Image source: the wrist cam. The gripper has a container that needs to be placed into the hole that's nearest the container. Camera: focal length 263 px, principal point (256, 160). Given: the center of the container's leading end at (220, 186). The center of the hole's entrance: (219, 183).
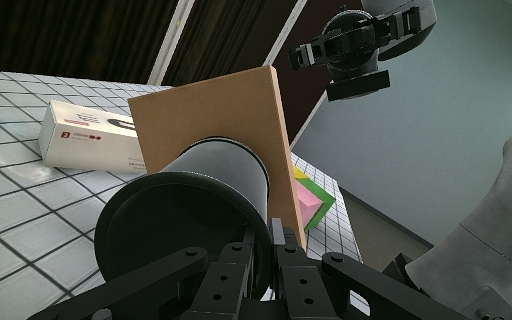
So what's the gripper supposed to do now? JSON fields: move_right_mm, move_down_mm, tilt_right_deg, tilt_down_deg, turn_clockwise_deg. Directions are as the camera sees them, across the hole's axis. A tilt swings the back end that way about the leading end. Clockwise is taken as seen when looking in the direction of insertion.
{"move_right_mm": -5.3, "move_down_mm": 2.2, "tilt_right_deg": -9, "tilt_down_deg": -4, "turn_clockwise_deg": 0}
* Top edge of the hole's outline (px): (217, 136)
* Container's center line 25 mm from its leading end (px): (213, 198)
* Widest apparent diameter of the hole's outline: 96 px
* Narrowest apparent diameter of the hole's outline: 86 px
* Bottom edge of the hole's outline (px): (220, 227)
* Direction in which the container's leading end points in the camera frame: [0.05, -0.28, 0.96]
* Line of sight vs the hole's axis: 27 degrees
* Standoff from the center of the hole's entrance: 12.4 mm
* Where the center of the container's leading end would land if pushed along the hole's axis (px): (224, 181)
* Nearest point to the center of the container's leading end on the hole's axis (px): (214, 188)
